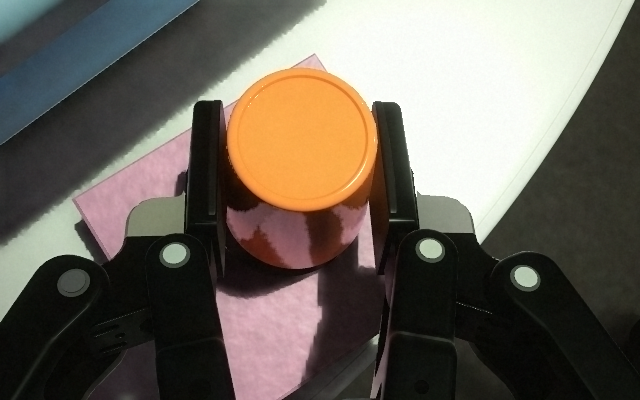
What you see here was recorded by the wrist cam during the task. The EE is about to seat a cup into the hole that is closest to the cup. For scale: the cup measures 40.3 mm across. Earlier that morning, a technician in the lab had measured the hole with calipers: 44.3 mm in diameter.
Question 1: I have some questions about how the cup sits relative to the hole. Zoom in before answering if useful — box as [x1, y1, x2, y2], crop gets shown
[110, 40, 420, 350]
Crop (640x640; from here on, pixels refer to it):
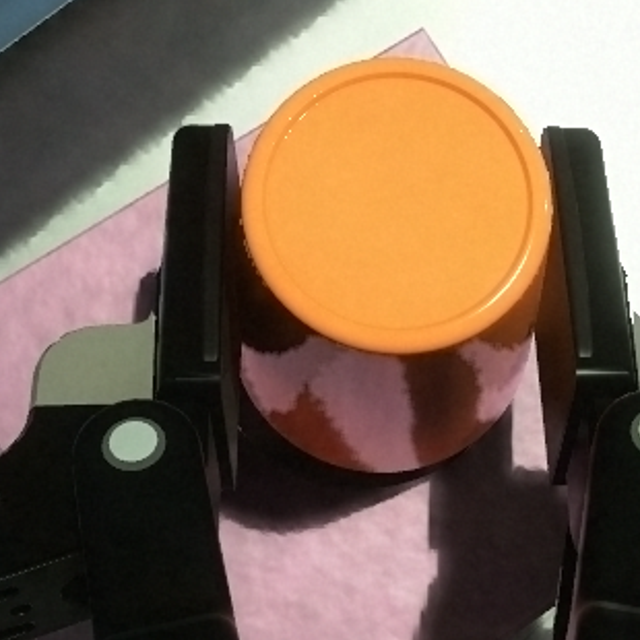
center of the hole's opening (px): (364, 329)
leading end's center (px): (382, 323)
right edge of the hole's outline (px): (521, 330)
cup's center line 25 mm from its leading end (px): (388, 274)
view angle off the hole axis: 9 deg
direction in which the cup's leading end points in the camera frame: [-0.07, 0.22, 0.97]
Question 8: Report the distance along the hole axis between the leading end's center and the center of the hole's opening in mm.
Hard to tell when looking along the axis: roughly 0 to 21 mm. A look from the side would help.
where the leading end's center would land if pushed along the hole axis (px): (380, 331)
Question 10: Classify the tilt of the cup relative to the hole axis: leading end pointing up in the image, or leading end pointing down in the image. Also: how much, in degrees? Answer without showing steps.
4 deg down
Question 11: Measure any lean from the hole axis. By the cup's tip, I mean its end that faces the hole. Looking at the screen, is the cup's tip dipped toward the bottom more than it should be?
Yes
